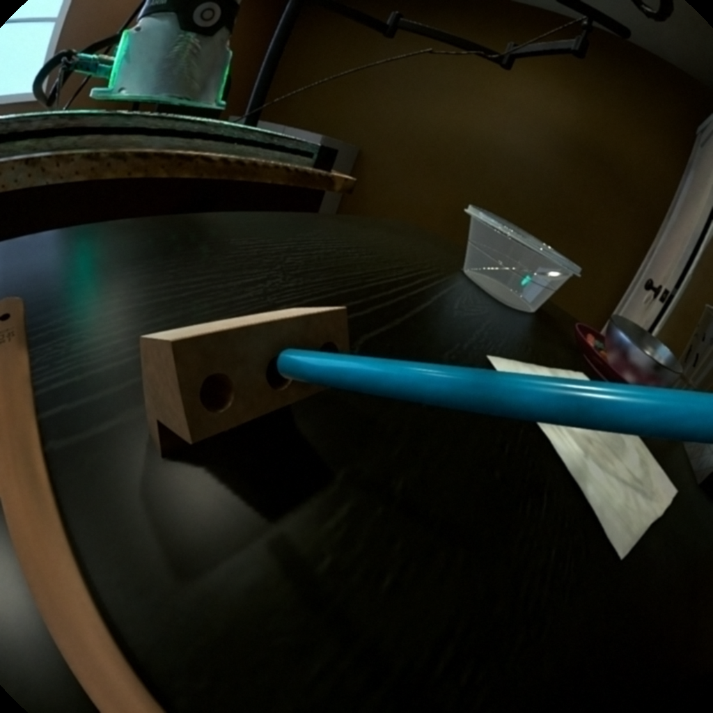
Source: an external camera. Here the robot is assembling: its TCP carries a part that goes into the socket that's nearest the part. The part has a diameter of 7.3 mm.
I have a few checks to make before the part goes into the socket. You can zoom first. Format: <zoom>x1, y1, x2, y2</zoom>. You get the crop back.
<zoom>240, 290, 370, 420</zoom>
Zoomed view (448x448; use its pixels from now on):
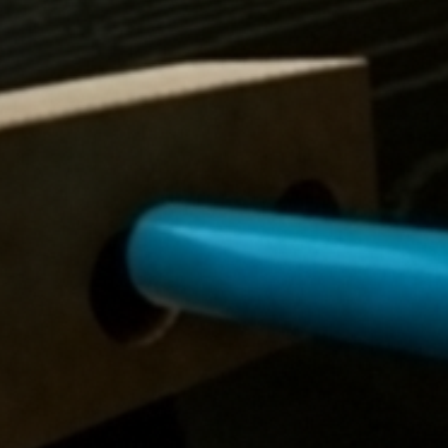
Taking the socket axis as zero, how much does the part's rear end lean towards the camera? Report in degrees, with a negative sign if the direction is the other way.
0
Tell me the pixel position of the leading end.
(159, 252)
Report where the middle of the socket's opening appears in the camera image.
(138, 286)
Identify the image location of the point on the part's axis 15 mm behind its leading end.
(312, 275)
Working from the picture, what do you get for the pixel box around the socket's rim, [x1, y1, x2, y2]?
[89, 225, 184, 345]
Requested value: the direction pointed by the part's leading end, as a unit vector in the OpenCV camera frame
[-0.79, -0.08, 0.61]
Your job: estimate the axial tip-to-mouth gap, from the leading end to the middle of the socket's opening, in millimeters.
2.1
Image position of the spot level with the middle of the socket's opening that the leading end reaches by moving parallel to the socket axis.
(141, 250)
